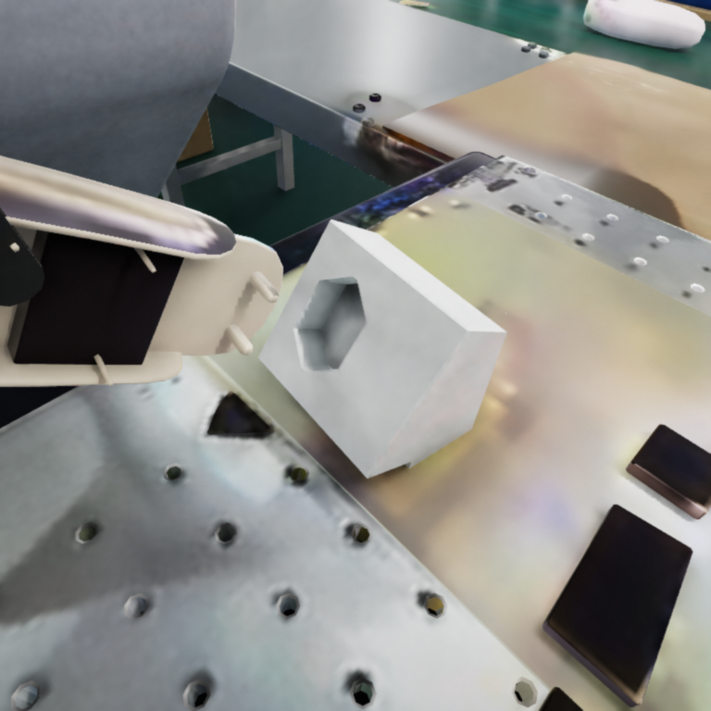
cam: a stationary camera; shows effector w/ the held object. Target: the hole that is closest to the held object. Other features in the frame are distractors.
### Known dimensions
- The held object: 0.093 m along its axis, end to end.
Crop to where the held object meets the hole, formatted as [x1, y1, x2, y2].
[40, 90, 450, 500]
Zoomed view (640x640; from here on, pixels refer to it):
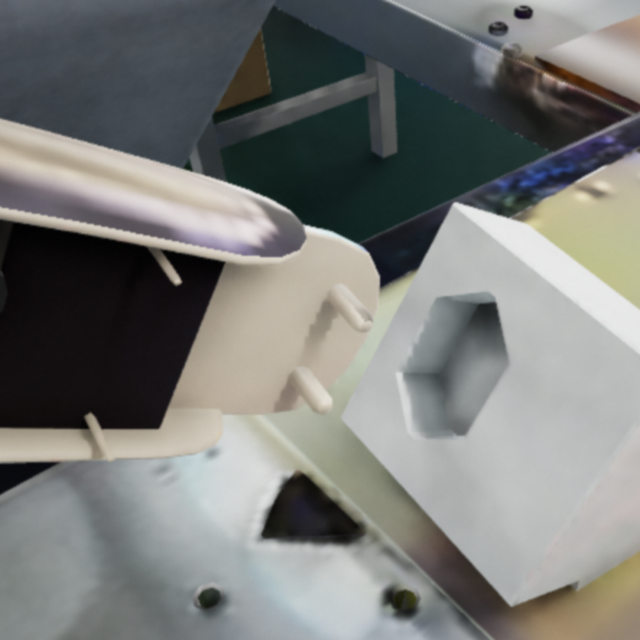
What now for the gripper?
Tilt the held object's rear end 2° toward the bottom of the picture and 5° toward the viewer, pivoting on its leading end. Move the held object 4.1 mm toward the bottom of the picture. Then guide it straight in.
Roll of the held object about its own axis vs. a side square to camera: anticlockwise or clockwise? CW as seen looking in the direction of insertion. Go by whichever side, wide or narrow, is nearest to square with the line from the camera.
clockwise
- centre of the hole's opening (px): [449, 367]
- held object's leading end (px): [363, 336]
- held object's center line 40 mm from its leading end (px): [71, 300]
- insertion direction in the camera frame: [0.59, -0.02, 0.81]
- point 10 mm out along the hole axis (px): [408, 366]
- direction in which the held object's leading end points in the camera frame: [0.66, 0.02, 0.75]
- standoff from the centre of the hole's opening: 20.4 mm
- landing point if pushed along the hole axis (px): [452, 343]
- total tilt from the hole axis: 6°
